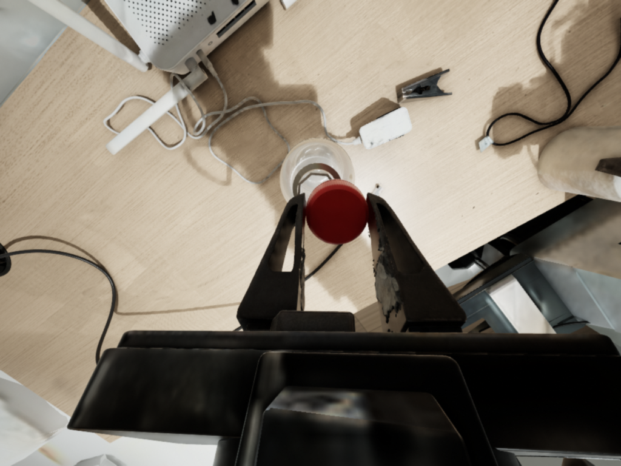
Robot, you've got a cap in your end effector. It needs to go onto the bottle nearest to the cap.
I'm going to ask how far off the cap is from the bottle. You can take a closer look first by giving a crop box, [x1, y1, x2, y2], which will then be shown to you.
[260, 130, 390, 260]
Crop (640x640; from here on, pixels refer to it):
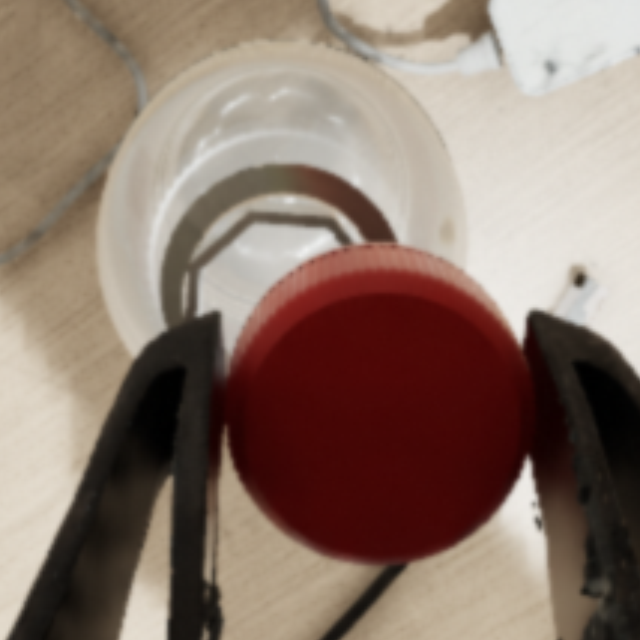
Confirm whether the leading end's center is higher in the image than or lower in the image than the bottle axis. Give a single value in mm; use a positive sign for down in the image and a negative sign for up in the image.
+4.3
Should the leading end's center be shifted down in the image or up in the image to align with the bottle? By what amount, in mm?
Up, 4.3 mm
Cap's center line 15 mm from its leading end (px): [379, 424]
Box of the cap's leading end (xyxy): [230, 241, 515, 518]
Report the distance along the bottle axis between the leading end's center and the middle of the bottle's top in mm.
Can't tell exactly from nearly end-on: about 13 to 29 mm. A look from the side would help.
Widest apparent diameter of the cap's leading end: 287 px
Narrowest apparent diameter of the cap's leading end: 275 px
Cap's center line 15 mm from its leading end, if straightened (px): [384, 424]
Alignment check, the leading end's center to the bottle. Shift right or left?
Left
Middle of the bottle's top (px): [283, 313]
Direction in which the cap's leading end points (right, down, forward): [0.05, -0.35, 0.94]
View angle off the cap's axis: 15°
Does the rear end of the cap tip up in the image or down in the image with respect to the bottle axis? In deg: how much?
0°
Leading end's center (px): [372, 386]
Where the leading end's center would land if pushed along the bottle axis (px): [360, 348]
